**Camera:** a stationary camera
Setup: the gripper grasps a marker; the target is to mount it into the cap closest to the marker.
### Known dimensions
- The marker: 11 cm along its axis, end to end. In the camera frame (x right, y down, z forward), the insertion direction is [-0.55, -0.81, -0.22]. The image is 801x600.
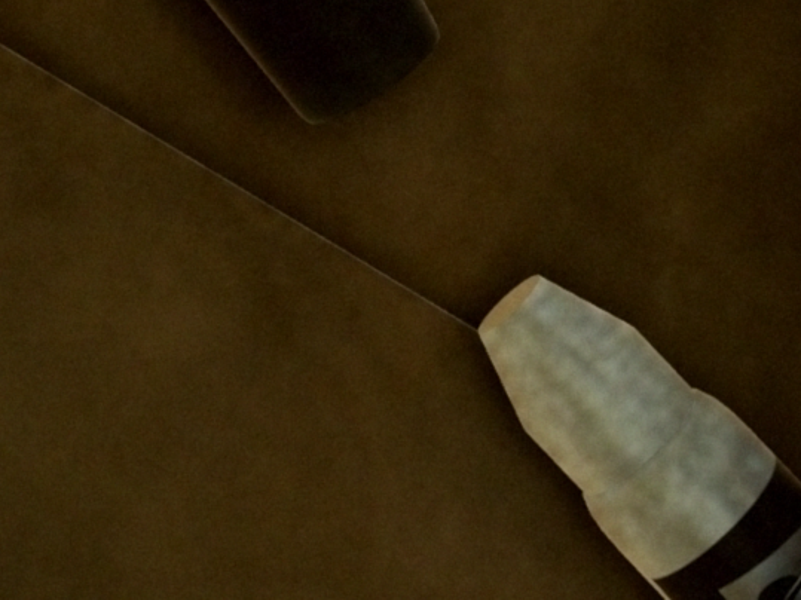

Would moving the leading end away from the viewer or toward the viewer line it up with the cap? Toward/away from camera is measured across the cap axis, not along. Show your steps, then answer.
Leading end at (508, 304), cap at (371, 75)
Gap along the axis ≈ 26.6 mm
Pushed straight in, it lands at (357, 80)
Its miss has a component of 3.4 px away from the viewer
Scale that way ≈ 2.48 px/mm
Offset = 3.4 / 2.48 = 1.4 mm
Answer: Toward
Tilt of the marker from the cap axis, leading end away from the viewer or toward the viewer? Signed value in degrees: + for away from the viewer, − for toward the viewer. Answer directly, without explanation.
5
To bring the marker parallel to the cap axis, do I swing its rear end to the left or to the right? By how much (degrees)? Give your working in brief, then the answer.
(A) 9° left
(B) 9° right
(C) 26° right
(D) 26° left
Leading end at (508, 304)
30 mm back along its center line: (718, 525)
If it were straight, that would be at (674, 549)
The difference has a component of 49.9 px to the right
At about 10.32 px/mm, that's 49.9 / 10.32 = 4.8 mm
Its rear end leans asin(4.8 / 30) = 9° that way, so its leading end points to the left
Answer: A
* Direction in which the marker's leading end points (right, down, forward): [-0.68, -0.72, -0.12]
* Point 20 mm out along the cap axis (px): (485, 244)
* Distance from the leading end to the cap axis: 1.9 mm
